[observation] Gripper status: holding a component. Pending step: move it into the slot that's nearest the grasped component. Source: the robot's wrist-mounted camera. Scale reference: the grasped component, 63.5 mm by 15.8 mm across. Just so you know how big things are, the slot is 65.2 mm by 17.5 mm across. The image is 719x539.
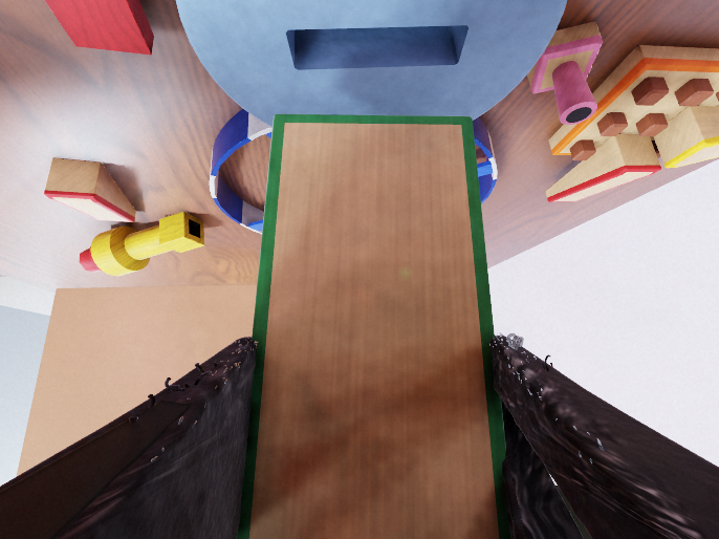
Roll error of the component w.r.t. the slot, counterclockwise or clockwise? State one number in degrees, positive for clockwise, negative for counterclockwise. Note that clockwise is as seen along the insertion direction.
0
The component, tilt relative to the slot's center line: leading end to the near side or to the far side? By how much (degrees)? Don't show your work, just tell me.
Near side, 1 degree
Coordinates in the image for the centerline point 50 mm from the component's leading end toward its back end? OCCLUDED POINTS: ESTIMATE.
(374, 272)
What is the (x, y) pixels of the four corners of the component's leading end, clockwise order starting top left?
(272, 111), (472, 114), (460, 142), (284, 141)
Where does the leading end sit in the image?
(373, 128)
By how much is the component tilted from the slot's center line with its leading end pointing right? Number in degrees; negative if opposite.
4
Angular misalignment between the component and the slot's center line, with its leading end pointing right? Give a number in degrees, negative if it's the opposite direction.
4
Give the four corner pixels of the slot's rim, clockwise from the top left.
(285, 30), (469, 25), (457, 64), (295, 70)
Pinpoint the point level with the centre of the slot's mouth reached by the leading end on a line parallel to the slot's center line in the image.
(366, 45)
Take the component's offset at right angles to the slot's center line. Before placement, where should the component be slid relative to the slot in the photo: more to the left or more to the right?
It should be slid more to the right.
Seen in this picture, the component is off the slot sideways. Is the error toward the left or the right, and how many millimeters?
Toward the left, 4.2 mm
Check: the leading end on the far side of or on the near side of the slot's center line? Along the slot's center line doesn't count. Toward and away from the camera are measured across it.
Near side
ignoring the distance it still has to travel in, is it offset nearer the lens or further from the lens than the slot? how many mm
nearer the lens, 1.8 mm
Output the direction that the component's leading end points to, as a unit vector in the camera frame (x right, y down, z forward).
[-0.01, -0.95, 0.30]
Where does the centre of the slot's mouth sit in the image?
(378, 48)
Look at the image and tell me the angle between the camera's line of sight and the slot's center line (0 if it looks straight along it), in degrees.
42 degrees
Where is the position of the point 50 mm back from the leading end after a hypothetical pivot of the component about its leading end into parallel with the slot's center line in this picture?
(385, 271)
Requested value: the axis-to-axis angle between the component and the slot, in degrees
4 degrees
